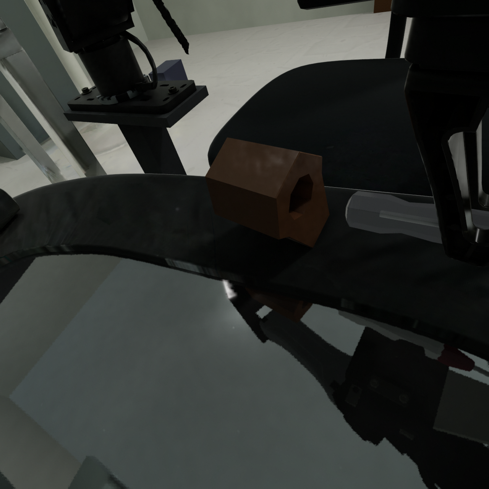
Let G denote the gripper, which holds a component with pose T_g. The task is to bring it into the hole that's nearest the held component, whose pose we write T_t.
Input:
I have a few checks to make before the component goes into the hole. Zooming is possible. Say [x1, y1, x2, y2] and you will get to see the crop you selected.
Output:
[229, 50, 489, 310]
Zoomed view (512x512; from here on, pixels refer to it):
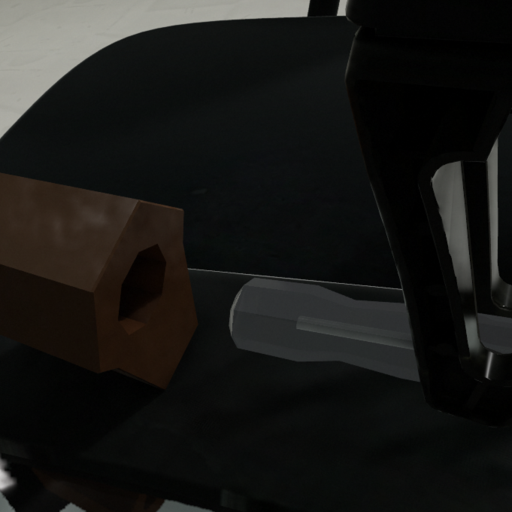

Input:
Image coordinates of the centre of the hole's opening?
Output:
[143, 290]

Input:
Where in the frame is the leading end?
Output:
[237, 311]

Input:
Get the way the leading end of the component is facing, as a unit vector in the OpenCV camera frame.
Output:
[-0.77, -0.24, 0.59]

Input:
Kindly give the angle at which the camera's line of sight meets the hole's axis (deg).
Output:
64 degrees

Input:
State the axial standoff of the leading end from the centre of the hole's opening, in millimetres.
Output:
22.7 mm

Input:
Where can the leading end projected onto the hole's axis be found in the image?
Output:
[228, 315]

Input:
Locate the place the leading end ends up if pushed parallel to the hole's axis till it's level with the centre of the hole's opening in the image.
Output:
[153, 287]

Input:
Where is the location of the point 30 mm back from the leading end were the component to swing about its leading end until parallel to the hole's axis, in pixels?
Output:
[374, 350]

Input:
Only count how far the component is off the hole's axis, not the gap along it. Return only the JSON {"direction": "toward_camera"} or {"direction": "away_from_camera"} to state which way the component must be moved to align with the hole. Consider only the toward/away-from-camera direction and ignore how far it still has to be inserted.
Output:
{"direction": "toward_camera"}

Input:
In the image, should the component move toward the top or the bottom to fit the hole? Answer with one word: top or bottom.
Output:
bottom

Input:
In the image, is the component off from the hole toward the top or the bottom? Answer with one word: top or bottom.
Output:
top

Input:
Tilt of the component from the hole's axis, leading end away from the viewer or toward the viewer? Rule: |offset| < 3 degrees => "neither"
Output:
neither

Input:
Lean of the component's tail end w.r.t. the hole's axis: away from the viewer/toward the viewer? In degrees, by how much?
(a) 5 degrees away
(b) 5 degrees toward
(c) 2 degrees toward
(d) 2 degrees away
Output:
c

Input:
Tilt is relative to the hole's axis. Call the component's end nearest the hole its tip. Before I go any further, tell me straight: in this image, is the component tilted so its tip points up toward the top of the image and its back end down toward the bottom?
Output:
No

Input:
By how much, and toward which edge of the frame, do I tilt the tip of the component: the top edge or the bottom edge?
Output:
6° toward the top edge

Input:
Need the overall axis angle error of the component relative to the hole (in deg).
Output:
6 degrees
